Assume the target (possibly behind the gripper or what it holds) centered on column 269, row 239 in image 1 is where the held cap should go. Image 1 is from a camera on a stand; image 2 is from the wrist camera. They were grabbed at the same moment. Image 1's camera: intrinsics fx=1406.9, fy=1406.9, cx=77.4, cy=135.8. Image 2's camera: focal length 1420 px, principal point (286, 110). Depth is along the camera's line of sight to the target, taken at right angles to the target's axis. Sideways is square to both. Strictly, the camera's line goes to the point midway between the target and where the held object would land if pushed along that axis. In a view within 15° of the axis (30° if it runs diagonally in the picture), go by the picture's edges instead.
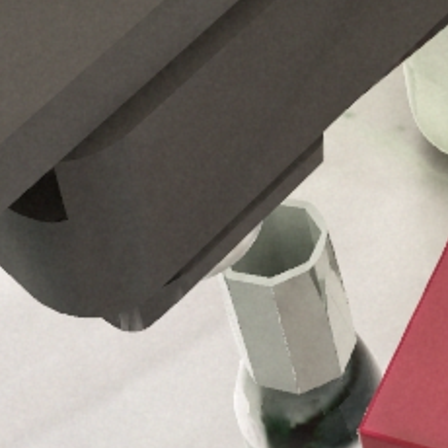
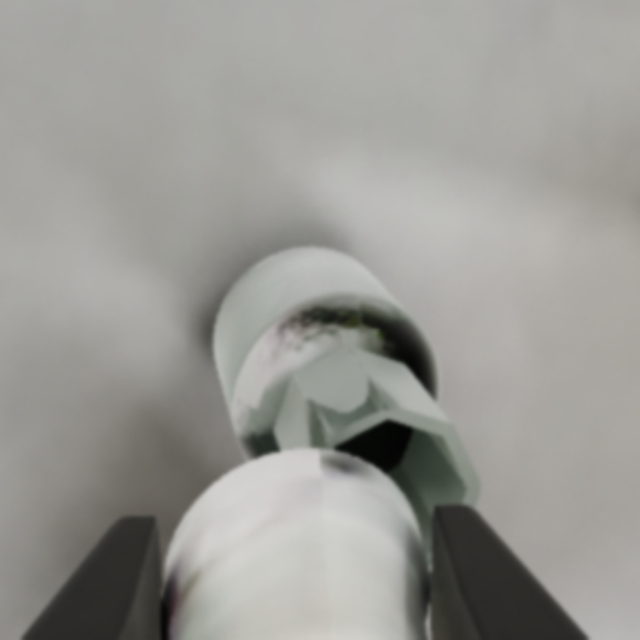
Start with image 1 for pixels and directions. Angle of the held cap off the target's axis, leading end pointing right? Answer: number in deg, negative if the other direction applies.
2

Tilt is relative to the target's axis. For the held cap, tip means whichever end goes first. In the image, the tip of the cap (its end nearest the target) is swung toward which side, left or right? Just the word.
right

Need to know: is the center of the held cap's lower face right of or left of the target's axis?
left

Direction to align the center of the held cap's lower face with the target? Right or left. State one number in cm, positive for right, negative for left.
0.9

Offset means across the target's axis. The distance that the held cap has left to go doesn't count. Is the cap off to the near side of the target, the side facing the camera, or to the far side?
near

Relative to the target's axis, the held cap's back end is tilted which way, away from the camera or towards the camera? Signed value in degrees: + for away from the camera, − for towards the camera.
-7

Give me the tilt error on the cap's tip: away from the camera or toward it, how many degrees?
Away from the camera, 7°
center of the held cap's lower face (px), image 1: (191, 215)
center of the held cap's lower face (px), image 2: (292, 563)
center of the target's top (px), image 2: (390, 494)
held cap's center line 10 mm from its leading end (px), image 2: (295, 624)
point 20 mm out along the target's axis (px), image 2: (437, 578)
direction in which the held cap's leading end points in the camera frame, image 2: [-0.02, -0.16, 0.99]
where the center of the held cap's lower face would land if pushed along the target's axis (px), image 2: (274, 505)
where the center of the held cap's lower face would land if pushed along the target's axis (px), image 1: (213, 288)
